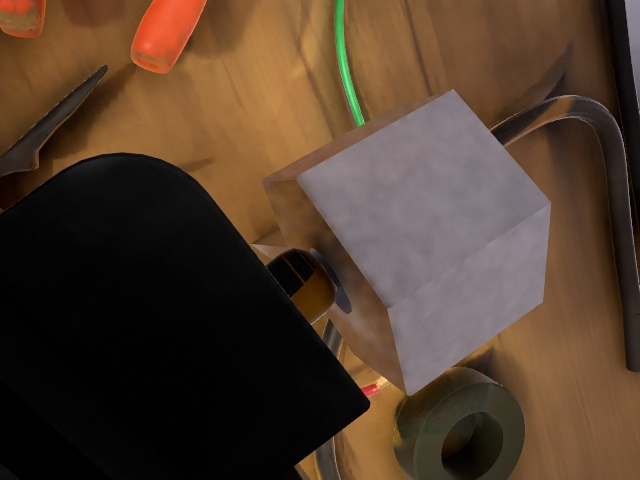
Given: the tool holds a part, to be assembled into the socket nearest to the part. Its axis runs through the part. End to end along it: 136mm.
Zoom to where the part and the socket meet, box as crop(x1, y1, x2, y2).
crop(220, 190, 400, 370)
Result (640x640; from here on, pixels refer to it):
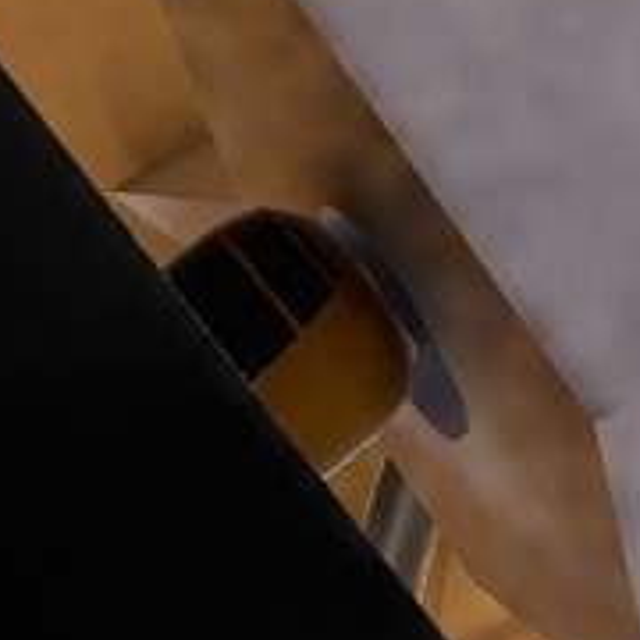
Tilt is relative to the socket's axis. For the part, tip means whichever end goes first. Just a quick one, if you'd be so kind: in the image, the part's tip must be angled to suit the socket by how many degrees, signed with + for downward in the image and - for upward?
+7°
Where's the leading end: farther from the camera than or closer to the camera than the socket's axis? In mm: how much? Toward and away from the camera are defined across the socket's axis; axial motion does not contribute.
5.0 mm closer
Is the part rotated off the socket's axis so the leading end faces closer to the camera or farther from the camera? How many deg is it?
8° closer
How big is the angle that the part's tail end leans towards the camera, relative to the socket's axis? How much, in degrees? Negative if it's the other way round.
-8
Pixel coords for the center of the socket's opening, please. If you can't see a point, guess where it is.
(389, 325)
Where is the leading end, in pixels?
(369, 275)
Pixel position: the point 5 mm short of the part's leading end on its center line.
(303, 328)
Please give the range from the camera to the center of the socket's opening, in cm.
11.8 cm
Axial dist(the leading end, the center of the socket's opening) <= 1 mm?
yes
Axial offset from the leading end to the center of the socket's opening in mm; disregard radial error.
0.6 mm
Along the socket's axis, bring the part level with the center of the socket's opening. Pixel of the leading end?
(377, 270)
